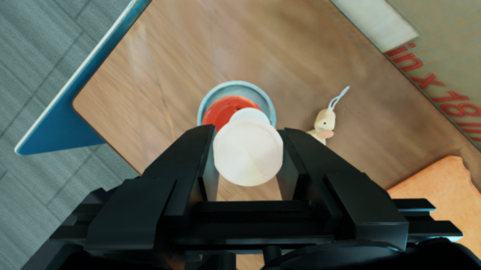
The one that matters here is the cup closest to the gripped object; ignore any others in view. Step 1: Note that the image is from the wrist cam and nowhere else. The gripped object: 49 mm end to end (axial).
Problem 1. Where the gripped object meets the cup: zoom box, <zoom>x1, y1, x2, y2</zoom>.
<zoom>190, 60, 330, 200</zoom>
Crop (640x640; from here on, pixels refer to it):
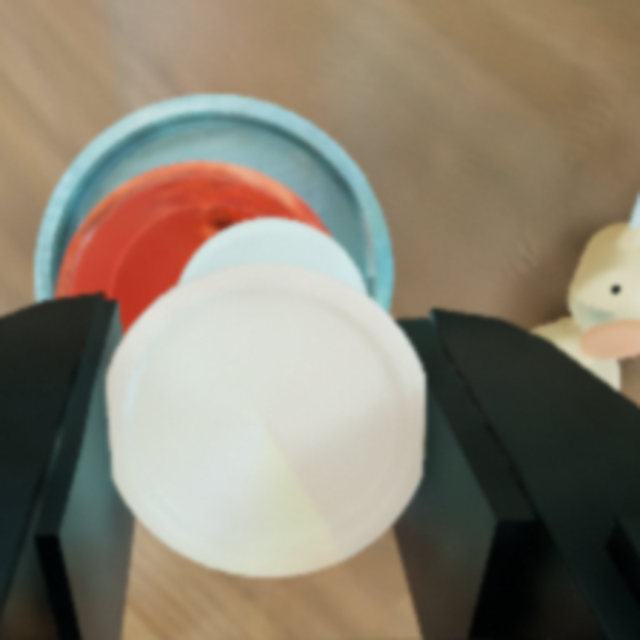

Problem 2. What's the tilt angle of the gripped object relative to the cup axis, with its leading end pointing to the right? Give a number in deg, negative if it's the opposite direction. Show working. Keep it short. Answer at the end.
Leading end at (270, 315)
30 mm back along its center line: (267, 369)
If it were straight, that would be at (266, 326)
The difference has a component of 0.7 px to the right
At about 8.94 px/mm, that's 0.7 / 8.94 = 0.1 mm
Its rear end leans asin(0.1 / 30) = 0° that way
Answer: 0

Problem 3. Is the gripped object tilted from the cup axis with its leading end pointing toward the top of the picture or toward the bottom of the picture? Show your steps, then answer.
Leading end at (270, 315)
30 mm back along its center line: (267, 369)
If it were straight, that would be at (266, 326)
The difference has a component of 43.3 px toward the bottom of the picture
At about 8.89 px/mm, that's 43.3 / 8.89 = 4.9 mm
Its rear end leans asin(4.9 / 30) = 9° that way, so its leading end points toward the top of the picture
Answer: Up

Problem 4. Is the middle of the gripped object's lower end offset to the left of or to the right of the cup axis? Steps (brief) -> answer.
Leading end at (270, 315), cup at (200, 312)
Gap along the axis ≈ 4.3 mm
Pushed straight in, it lands at (270, 314)
Its miss has a component of 70.2 px to the right
Scale that way ≈ 6.32 px/mm
Offset = 70.2 / 6.32 = 11.1 mm
Answer: Right

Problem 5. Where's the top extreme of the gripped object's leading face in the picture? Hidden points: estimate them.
(270, 217)

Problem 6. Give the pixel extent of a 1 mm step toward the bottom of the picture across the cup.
6.3

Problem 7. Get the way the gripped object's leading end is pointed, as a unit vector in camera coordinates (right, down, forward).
[0.06, -0.24, 0.97]

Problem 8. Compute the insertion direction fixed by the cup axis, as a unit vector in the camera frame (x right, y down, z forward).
[0.07, -0.08, 0.99]

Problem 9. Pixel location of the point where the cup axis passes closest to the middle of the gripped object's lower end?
(197, 313)
